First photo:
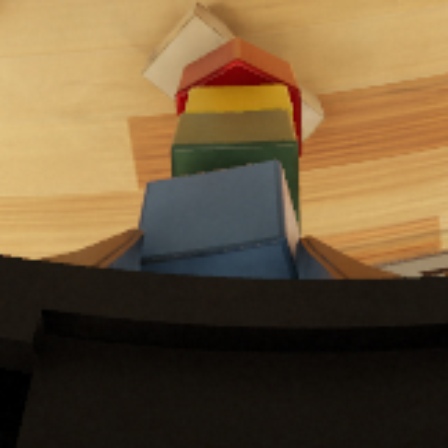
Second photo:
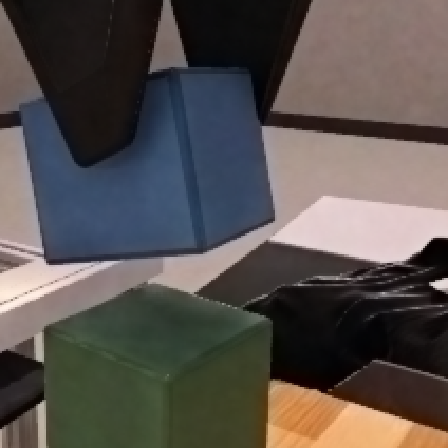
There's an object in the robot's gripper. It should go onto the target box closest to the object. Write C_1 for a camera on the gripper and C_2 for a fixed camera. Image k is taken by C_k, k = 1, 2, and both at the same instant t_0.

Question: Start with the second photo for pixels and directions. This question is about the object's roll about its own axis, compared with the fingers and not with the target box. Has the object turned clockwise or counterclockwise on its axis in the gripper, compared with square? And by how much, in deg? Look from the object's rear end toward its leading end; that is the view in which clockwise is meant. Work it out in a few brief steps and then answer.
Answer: Across its leading end, its midline runs from (94, 249) to (245, 236)
Square in the fingers, that would run from (109, 244) to (231, 242)
So it's rolled about 16° counterclockwise
Answer: counterclockwise, 16°
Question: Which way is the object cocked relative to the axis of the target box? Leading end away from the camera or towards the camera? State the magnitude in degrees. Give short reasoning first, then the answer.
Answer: If it were straight, the object would be seen about 72° from end-on
It's seen about 82° from end-on
Its rear end leans 82 - 72 = 10° away from the camera, so its leading end points towards the camera
Answer: towards, 10°
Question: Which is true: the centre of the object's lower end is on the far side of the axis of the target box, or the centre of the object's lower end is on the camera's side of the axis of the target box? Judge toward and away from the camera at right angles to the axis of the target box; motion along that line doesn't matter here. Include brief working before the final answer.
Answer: The second photo: leading end at (165, 243), target box at (160, 321)
The first photo: leading end at (228, 225), target box at (236, 200)
Let g be the gap along the axis, d the offset away from the second photo's camera, and s the offset to the right in the second photo
s ≈ 0.7 mm
In the second photo it looks 13.1 mm out along the axis: 0.92 g + 0.4 d = 13.1
In the first photo it looks -1.6 mm across the axis (right is positive): -0.73 d - 0.68 s = -1.6
Solving: g = 13.6 mm, d = 1.5 mm
Answer: far side
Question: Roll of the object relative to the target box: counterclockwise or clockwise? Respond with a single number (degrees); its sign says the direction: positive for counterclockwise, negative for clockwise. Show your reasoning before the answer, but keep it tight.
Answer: Across its leading end, its midline runs from (94, 249) to (245, 236)
Matched to the target box, that would run from (104, 246) to (236, 240)
So it's rolled about 11° counterclockwise
Answer: 11
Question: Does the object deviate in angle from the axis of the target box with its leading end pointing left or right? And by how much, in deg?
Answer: right, 10°
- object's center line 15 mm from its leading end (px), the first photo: (227, 268)
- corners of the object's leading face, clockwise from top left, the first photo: (144, 180), (280, 156), (308, 264), (182, 284)
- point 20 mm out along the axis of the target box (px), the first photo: (236, 234)
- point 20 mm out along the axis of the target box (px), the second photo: (160, 210)
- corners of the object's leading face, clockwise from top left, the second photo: (42, 267), (136, 234), (278, 221), (204, 255)
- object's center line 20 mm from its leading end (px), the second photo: (146, 128)
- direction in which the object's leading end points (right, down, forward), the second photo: [0.16, 0.99, 0.05]
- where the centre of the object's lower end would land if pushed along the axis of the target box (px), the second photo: (164, 317)
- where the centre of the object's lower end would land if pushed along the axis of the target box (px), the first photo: (229, 202)
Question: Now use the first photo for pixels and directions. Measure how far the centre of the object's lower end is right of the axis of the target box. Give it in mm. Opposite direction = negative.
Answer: -1.6
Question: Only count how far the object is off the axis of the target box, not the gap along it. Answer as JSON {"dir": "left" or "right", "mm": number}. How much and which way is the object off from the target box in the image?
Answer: {"dir": "left", "mm": 1.6}
